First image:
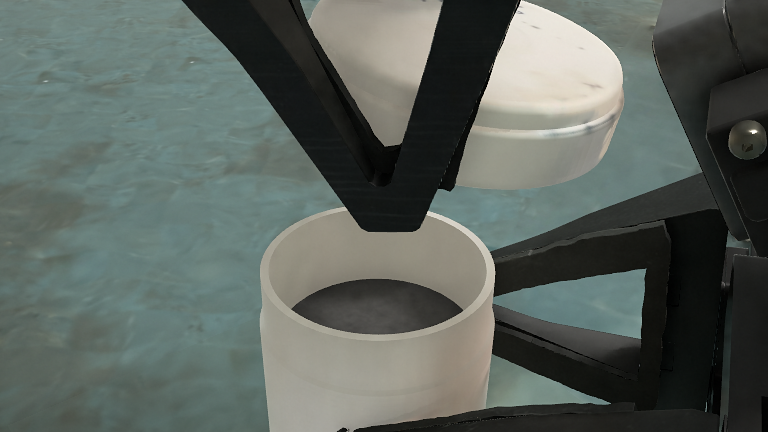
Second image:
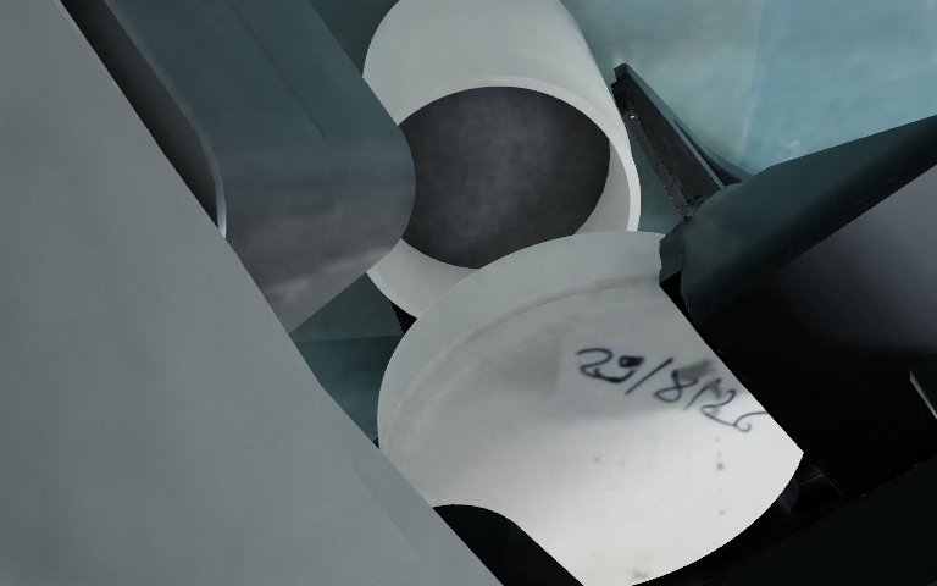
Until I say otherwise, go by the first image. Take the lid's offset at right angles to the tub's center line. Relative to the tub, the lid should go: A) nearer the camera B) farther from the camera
B

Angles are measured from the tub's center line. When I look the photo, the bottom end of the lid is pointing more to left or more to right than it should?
left

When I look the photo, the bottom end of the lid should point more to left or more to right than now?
right

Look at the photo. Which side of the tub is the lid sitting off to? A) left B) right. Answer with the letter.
B

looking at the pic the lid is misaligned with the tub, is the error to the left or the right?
to the right

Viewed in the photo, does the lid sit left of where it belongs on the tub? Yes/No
No
